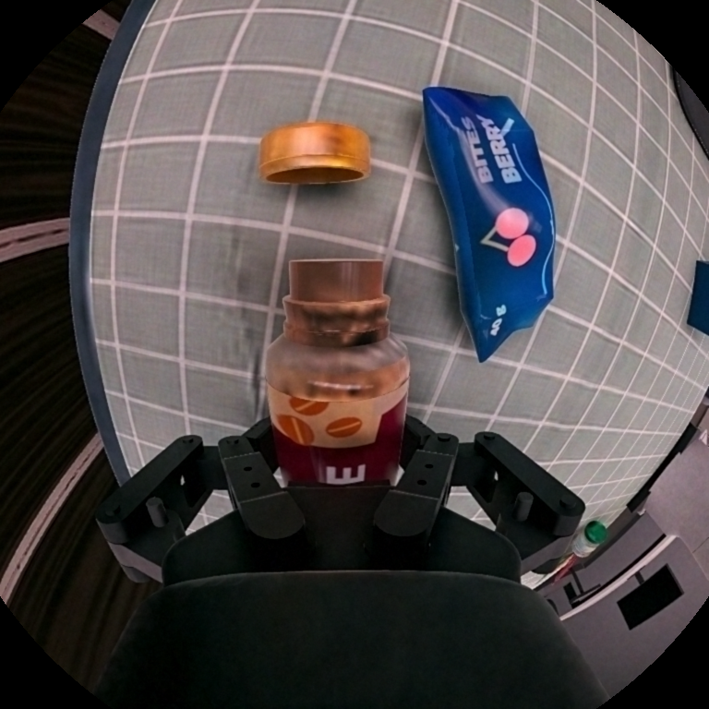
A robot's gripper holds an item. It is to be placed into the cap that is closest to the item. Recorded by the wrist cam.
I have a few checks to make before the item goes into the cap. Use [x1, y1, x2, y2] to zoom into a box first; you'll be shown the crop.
[120, 100, 540, 520]
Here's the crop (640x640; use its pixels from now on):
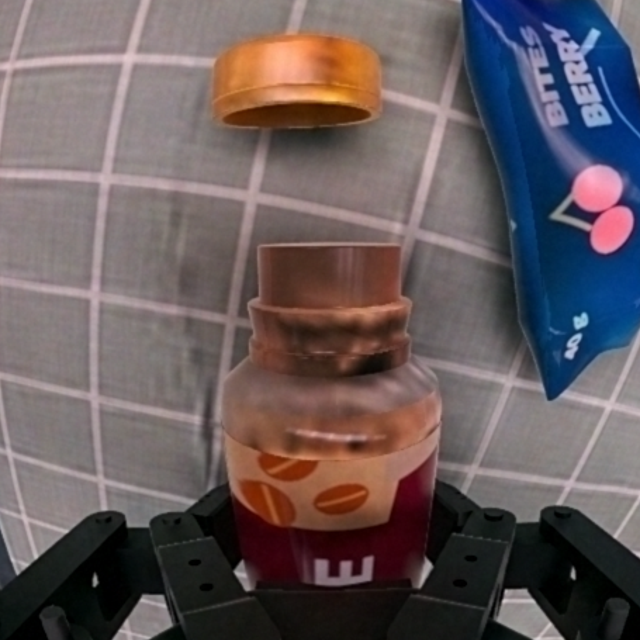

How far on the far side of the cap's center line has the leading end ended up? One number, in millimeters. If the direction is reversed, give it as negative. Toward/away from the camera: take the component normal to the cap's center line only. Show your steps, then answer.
Leading end at (329, 243), cap at (297, 116)
Gap along the axis ≈ 30.0 mm
Pushed straight in, it lands at (328, 114)
Its miss has a component of 1.6 px nearer to the camera
Scale that way ≈ 0.71 px/mm
Offset = 1.6 / 0.71 = 2.3 mm
Final answer: -2.3

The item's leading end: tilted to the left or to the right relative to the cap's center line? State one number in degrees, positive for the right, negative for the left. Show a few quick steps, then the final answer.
Leading end at (329, 243)
50 mm back along its center line: (331, 443)
If it were straight, that would be at (334, 434)
The difference has a component of 3.7 px to the left
At about 3.8 px/mm, that's 3.7 / 3.8 = 1.0 mm
Its rear end leans asin(1.0 / 50) = 1° that way, so its leading end points to the right
Final answer: 1

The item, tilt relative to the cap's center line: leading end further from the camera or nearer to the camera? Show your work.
If it were straight, the item would be seen about 97° from end-on
It's seen about 91° from end-on
Its rear end leans 97 - 91 = 6° nearer to the camera, so its leading end points further from the camera
Final answer: further
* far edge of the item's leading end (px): (327, 242)
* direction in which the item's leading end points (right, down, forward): [0.01, -0.94, -0.33]
